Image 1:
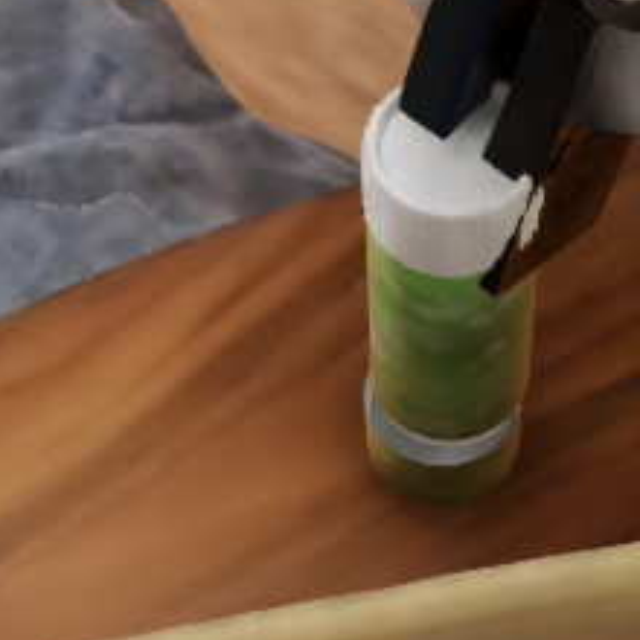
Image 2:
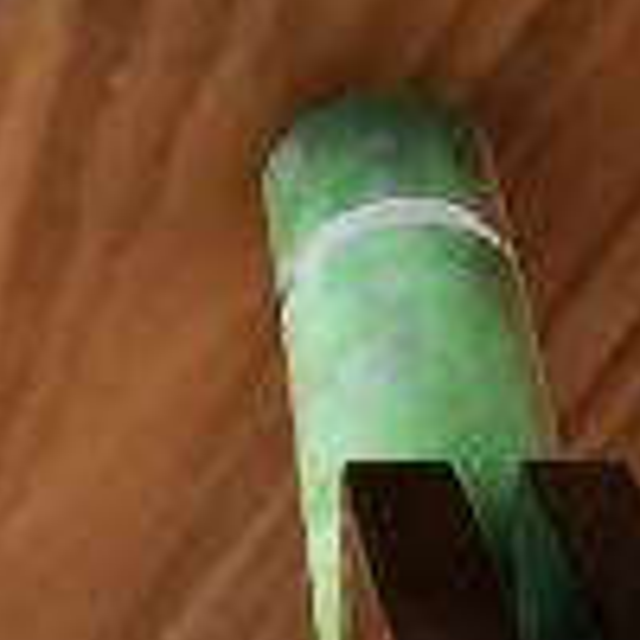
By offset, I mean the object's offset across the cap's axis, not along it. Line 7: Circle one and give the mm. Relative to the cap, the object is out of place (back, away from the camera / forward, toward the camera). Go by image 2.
Forward, toward the camera, 1.5 mm
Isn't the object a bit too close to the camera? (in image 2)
Yes
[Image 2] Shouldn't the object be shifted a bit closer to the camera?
No
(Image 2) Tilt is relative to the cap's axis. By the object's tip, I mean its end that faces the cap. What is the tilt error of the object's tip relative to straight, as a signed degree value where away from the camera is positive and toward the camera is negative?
+4°
